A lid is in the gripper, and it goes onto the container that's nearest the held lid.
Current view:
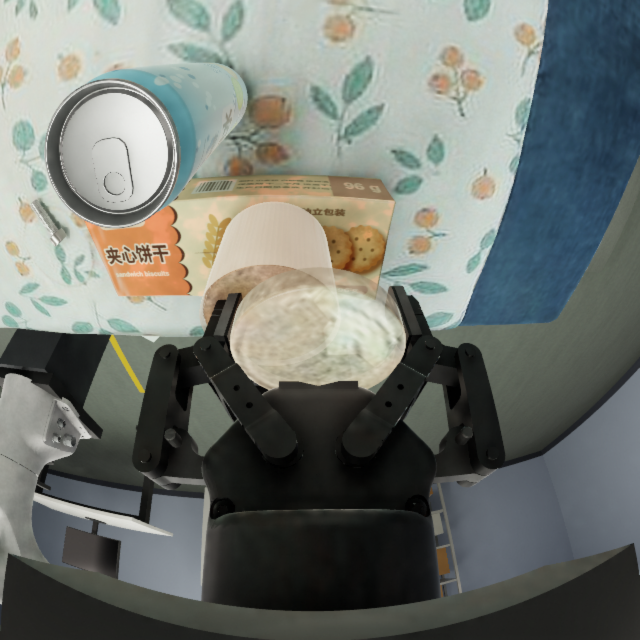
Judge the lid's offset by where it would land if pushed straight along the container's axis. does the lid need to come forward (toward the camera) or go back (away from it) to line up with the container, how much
back, 10.1 mm

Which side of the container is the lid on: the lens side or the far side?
the lens side

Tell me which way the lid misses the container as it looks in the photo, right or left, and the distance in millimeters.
Right, 24.5 millimeters

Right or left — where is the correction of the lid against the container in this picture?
Left
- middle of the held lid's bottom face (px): (317, 336)
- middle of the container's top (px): (269, 320)
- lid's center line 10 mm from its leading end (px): (318, 352)
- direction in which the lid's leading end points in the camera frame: [-0.01, -0.71, 0.70]
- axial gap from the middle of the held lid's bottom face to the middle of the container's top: 21.4 mm
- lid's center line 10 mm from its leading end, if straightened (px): (319, 352)
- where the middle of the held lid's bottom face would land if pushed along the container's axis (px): (315, 305)
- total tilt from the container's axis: 3°
